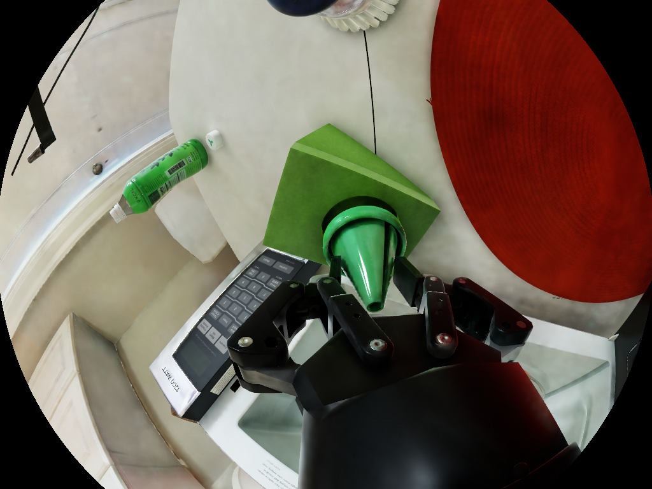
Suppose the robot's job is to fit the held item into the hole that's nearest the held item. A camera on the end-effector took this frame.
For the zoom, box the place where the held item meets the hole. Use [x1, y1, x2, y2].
[250, 150, 420, 320]
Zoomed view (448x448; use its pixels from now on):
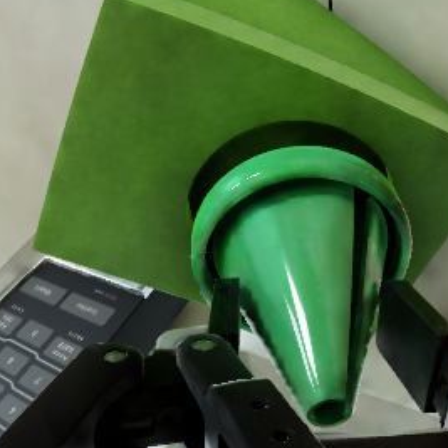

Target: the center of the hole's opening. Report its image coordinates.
(292, 216)

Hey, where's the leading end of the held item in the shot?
(300, 242)

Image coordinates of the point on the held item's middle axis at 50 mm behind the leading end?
(320, 355)

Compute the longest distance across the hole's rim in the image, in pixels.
210 px

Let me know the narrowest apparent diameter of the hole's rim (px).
174 px

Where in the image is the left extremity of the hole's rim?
(189, 232)

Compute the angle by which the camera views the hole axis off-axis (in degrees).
35 degrees

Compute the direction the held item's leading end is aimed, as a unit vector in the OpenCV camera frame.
[0.02, -0.59, 0.80]

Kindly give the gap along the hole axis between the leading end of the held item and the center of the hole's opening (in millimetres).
11 mm

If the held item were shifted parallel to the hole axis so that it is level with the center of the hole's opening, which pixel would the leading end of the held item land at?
(297, 223)

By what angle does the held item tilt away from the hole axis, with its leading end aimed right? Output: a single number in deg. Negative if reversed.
-1

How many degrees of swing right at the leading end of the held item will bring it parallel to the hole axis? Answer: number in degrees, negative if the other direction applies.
1

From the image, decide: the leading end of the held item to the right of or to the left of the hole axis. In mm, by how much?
Right, 1 mm

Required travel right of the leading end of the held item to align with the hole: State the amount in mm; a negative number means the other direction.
-1

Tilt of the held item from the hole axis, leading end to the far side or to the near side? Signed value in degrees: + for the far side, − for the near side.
1

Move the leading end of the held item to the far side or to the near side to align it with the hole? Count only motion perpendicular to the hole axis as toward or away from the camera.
Near side
